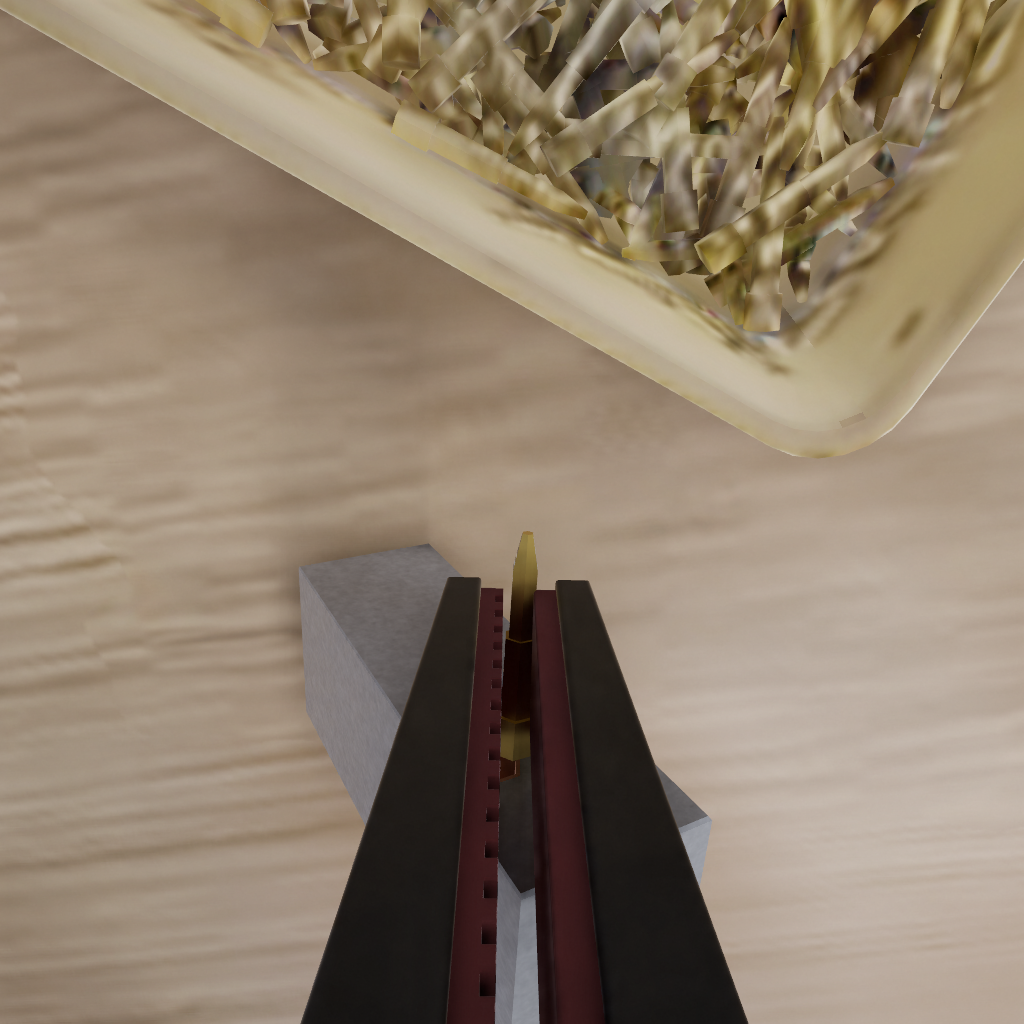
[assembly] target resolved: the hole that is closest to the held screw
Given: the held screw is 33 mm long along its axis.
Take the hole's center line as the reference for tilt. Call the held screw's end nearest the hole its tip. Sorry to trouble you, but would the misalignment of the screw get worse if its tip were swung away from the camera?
No

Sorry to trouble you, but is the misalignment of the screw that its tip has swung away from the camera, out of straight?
No

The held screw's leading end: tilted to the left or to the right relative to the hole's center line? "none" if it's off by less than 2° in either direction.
none

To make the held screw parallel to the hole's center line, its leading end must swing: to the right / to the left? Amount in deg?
0°

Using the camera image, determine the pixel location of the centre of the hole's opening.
[494, 764]

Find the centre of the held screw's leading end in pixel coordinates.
[512, 748]

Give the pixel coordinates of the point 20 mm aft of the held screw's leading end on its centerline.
[521, 622]

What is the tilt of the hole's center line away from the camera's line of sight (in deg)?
50

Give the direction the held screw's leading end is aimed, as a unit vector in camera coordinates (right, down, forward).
[-0.06, 0.95, 0.30]

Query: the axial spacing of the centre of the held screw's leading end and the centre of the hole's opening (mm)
2.7

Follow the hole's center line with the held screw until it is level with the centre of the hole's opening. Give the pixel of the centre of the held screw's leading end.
[511, 763]
